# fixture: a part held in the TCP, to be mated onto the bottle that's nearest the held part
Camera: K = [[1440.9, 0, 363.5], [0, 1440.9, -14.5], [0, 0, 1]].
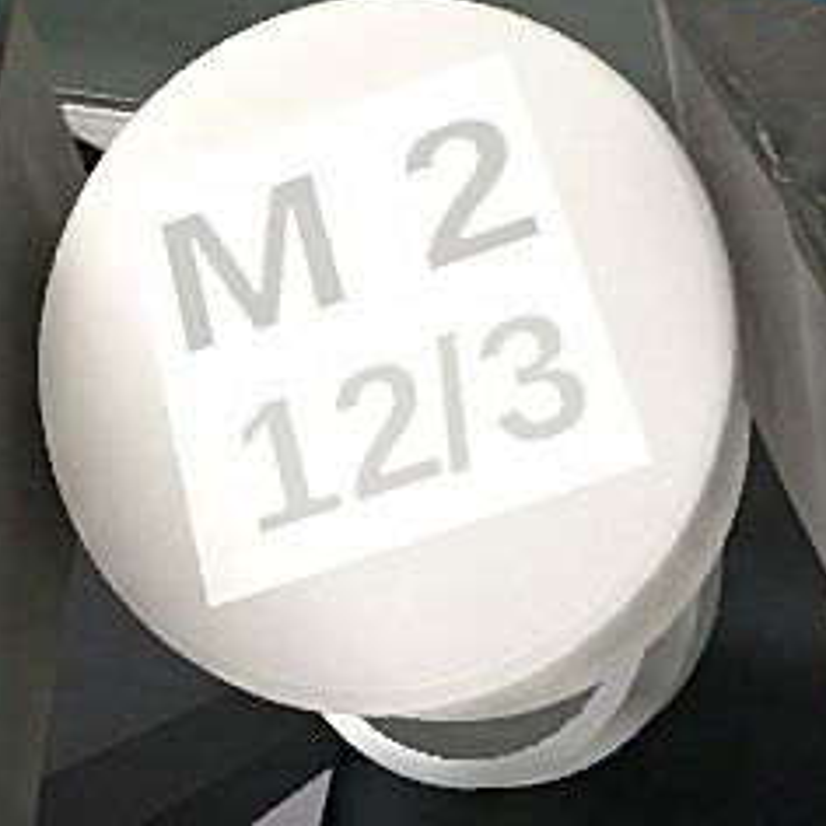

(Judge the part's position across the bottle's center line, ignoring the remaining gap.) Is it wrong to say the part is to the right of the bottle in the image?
No
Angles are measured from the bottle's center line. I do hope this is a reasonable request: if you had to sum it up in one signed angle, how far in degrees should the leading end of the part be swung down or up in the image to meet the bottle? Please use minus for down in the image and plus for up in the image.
+7°
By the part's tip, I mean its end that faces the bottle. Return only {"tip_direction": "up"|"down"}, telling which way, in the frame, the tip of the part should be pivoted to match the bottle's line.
{"tip_direction": "up"}
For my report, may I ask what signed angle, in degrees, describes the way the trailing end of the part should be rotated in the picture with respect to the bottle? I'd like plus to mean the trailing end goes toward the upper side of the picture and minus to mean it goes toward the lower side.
-7°
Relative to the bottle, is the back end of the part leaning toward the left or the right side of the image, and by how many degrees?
Toward the left side, 2 degrees
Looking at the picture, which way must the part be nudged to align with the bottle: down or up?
Down
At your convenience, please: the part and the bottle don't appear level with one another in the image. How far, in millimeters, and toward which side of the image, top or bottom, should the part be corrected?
Toward the bottom, 14.5 mm
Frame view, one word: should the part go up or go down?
down
